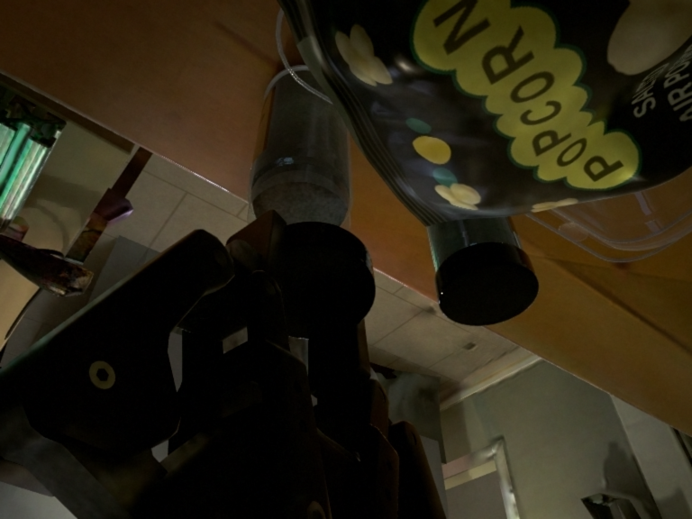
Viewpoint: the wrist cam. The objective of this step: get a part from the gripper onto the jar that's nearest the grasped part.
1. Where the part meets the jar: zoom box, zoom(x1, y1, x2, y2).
zoom(190, 140, 440, 390)
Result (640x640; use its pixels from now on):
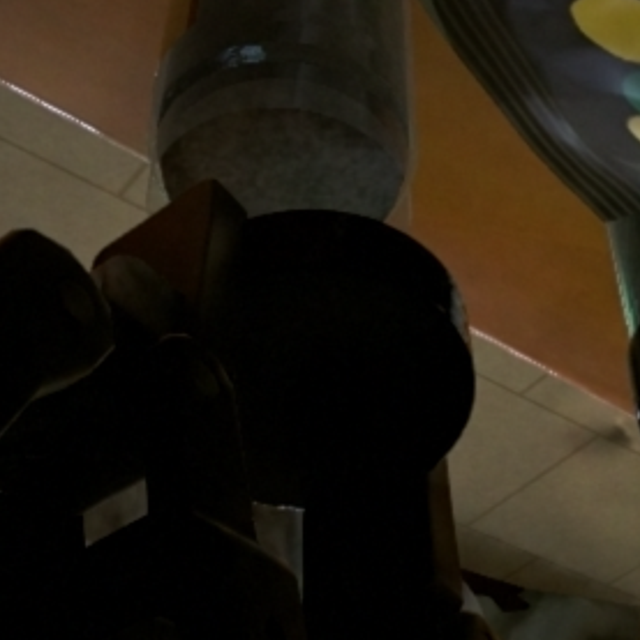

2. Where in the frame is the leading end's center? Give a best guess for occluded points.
[311, 337]

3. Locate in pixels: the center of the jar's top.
[282, 176]

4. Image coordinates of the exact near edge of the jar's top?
[285, 77]

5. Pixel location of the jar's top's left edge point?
[160, 170]

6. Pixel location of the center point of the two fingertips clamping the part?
[276, 336]

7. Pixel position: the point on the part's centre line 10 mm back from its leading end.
[311, 384]

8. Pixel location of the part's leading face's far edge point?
[305, 448]

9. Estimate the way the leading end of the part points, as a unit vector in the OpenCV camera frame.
[-0.05, -0.62, 0.78]

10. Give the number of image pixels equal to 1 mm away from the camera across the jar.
5.0

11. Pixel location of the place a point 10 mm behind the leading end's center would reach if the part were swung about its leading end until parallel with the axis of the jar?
[309, 391]

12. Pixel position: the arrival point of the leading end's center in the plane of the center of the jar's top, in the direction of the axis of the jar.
[315, 208]

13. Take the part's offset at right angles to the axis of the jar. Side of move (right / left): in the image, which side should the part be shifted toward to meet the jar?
Left

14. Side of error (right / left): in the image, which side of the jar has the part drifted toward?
Right

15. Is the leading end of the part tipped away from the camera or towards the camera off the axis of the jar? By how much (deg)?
away, 8°

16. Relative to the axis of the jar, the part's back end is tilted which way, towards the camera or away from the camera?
towards

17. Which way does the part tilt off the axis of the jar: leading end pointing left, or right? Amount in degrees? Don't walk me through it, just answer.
left, 1°

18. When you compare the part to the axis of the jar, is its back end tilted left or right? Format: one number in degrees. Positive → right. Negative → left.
1

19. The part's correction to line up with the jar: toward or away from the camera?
Toward

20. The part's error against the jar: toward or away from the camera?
Away
